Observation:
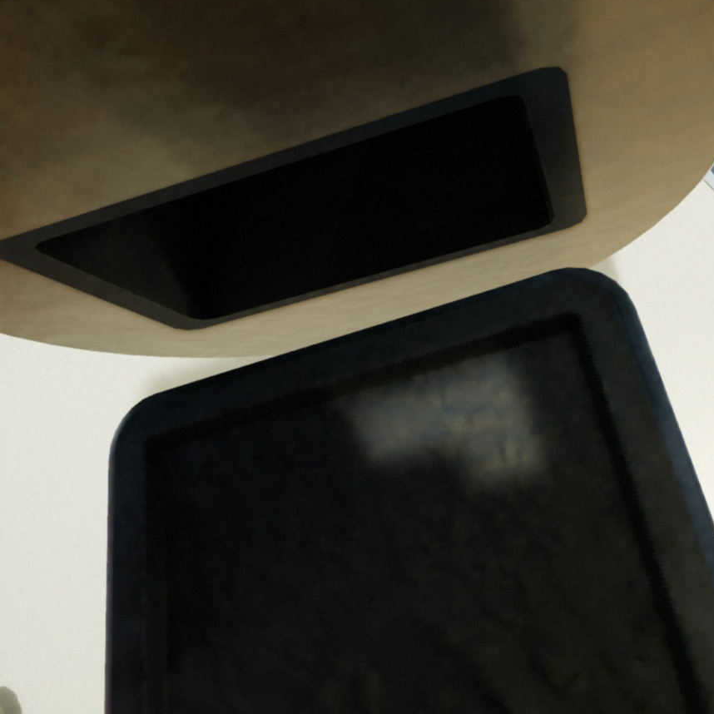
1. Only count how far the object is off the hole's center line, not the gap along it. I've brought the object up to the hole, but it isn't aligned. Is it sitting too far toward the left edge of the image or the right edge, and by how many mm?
The right edge, 5.6 mm
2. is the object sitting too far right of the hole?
yes
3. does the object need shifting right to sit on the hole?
no
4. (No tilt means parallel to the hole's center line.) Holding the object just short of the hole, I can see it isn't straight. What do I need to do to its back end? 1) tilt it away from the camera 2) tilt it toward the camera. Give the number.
1
